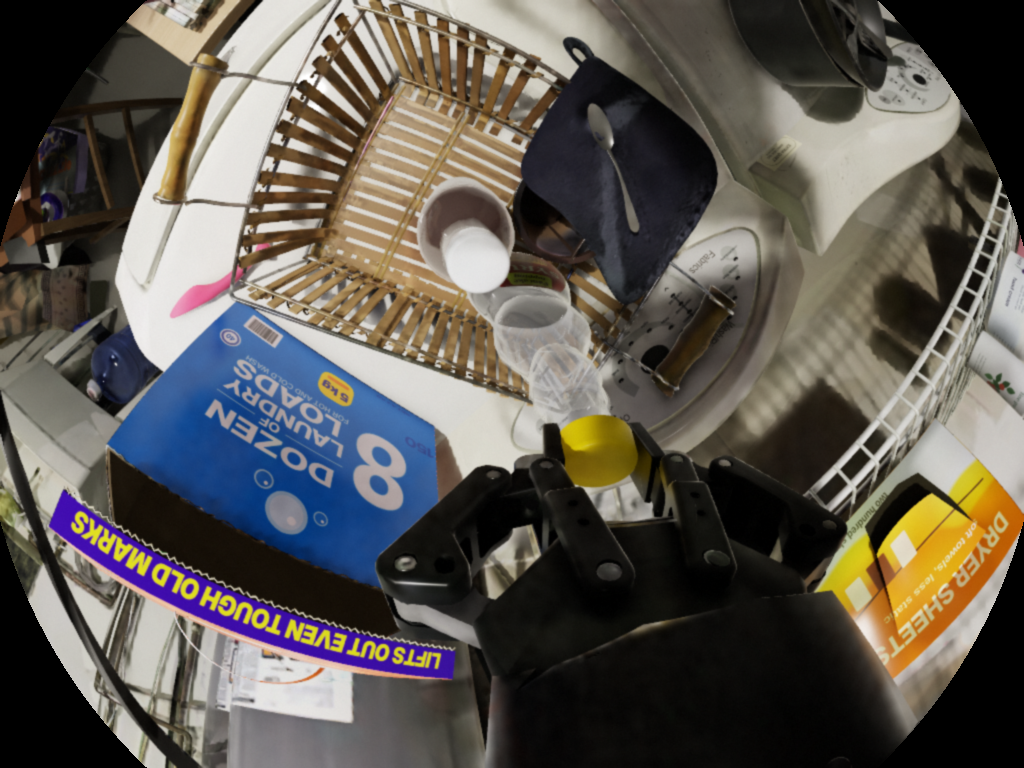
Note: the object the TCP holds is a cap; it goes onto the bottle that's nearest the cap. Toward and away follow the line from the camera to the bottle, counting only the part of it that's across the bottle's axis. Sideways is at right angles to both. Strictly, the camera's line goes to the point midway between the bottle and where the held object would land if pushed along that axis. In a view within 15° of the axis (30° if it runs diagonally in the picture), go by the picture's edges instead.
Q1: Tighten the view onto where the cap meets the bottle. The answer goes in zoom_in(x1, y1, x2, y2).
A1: zoom_in(530, 390, 650, 510)
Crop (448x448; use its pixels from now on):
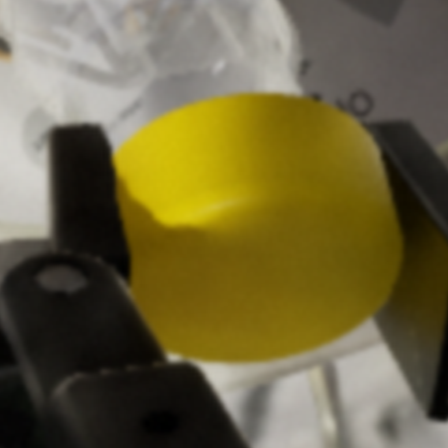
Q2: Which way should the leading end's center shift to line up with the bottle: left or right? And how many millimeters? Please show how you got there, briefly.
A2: Leading end at (240, 188), bottle at (194, 149)
Gap along the axis ≈ 9.1 mm
Pushed straight on, it lands at (216, 140)
Its miss has a component of 23.5 px right
Scale that way ≈ 7.91 px/mm
Offset = 23.5 / 7.91 = 3.0 mm
So: left, 3.0 mm
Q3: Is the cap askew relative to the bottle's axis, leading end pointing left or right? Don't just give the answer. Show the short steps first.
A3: Leading end at (240, 188)
10 mm back along its center line: (252, 253)
If it were straight, that would be at (269, 244)
The difference has a component of 19.1 px left
At about 8.57 px/mm, that's 19.1 / 8.57 = 2.2 mm
Its tail end leans asin(2.2 / 10) = 13° that way, so its leading end points right
So: right
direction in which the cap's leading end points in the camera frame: [0.01, -0.66, 0.75]
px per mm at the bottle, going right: 7.9
